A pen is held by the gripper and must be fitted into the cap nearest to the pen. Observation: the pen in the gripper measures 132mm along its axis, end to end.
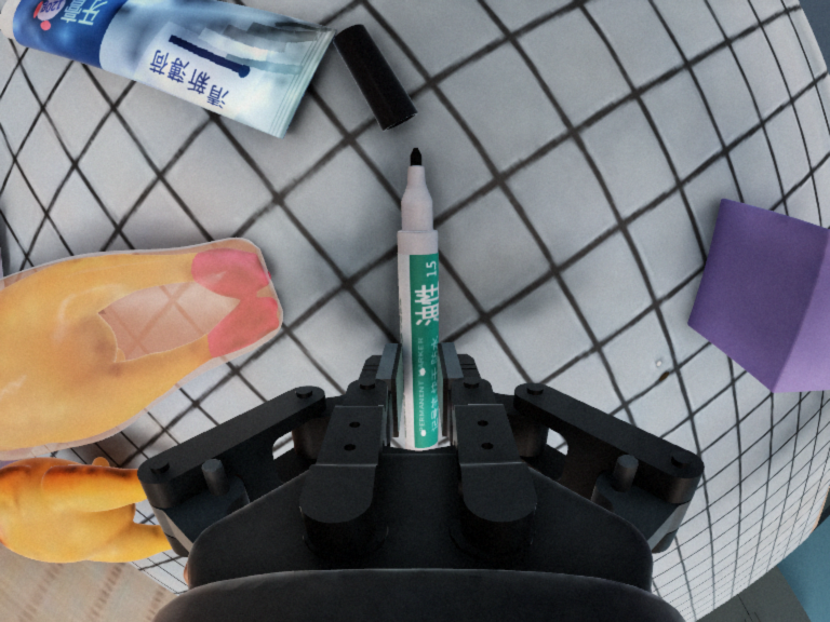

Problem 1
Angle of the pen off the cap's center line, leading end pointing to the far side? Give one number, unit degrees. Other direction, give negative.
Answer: +9
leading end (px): (415, 147)
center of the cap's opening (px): (400, 122)
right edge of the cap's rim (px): (415, 114)
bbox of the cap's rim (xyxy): [386, 114, 415, 129]
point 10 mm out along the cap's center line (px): (413, 145)
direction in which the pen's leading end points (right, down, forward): [-0.02, -0.96, -0.27]
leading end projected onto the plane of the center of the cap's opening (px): (401, 122)
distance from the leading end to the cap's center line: 0.5 mm
